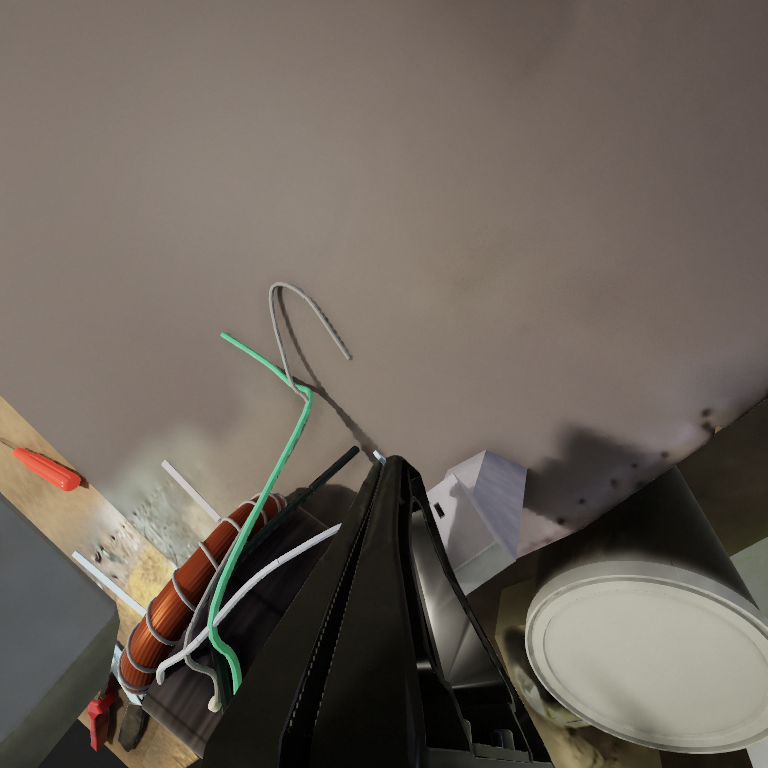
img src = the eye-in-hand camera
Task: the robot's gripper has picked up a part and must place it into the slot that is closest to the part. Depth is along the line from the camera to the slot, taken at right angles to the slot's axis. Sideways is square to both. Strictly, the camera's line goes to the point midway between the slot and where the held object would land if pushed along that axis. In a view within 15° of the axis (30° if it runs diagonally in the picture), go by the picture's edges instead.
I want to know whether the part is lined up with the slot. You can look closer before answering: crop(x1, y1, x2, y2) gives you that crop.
crop(380, 450, 480, 550)
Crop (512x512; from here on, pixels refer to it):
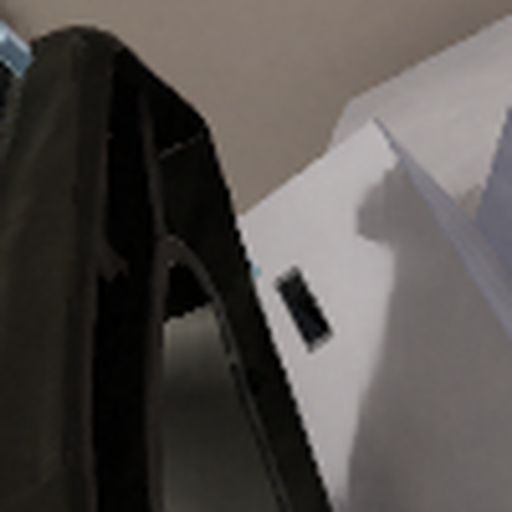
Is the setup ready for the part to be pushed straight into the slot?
No. Twist the part 11.2° clockwise, as seen from its rear end. Then push it straight in.
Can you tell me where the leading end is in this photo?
(240, 258)
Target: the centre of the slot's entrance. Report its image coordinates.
(303, 308)
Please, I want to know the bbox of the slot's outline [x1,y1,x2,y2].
[277, 271, 330, 346]
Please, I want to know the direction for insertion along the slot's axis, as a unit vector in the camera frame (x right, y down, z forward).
[0.54, 0.60, 0.58]
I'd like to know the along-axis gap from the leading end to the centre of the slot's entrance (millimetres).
9.0 mm
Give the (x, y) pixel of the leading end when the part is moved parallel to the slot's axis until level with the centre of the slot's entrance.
(302, 315)
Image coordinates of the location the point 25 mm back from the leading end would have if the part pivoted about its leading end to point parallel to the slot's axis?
(39, 76)
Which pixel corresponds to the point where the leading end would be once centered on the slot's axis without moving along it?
(241, 252)
